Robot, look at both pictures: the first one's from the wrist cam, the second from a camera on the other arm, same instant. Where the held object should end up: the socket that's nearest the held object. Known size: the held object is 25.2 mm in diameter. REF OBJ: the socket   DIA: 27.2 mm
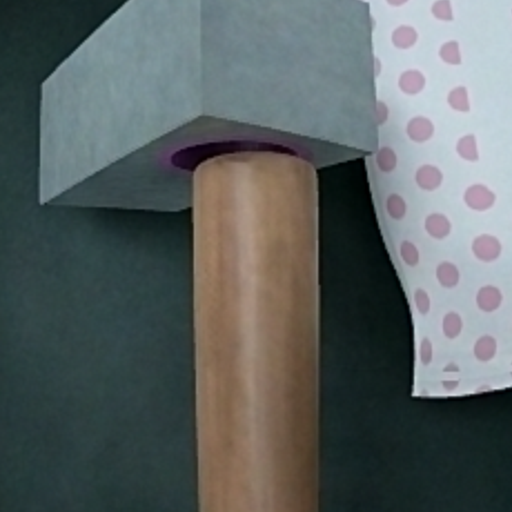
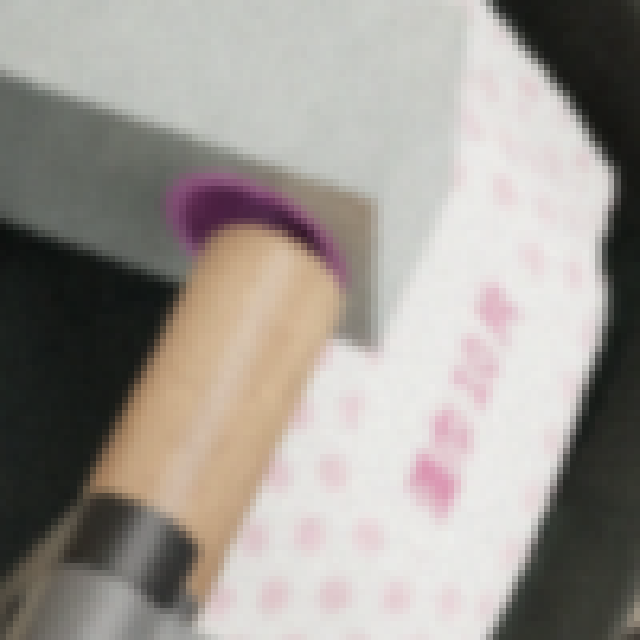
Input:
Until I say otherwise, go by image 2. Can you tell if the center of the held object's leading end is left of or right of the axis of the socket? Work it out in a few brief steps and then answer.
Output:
Leading end at [277, 271], socket at [255, 244]
Gap along the axis ≈ 2.5 mm
Pushed straight in, it lands at [283, 259]
Its miss has a component of 31.3 px right
Scale that way ≈ 6.09 px/mm
Offset = 31.3 / 6.09 = 5.1 mm
Answer: Right
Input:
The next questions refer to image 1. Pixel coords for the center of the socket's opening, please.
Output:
[234, 158]
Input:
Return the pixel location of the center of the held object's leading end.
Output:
[254, 165]
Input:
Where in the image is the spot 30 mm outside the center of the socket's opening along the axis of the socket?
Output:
[237, 297]
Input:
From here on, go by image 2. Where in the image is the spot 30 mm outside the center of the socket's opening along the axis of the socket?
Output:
[181, 397]
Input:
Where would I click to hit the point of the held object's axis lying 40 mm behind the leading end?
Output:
[179, 476]
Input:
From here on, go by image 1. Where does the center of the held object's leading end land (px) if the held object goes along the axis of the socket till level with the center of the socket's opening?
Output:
[254, 154]
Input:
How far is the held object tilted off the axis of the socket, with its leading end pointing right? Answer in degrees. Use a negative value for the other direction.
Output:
1
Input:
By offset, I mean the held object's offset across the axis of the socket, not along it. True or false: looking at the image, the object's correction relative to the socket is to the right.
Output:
False
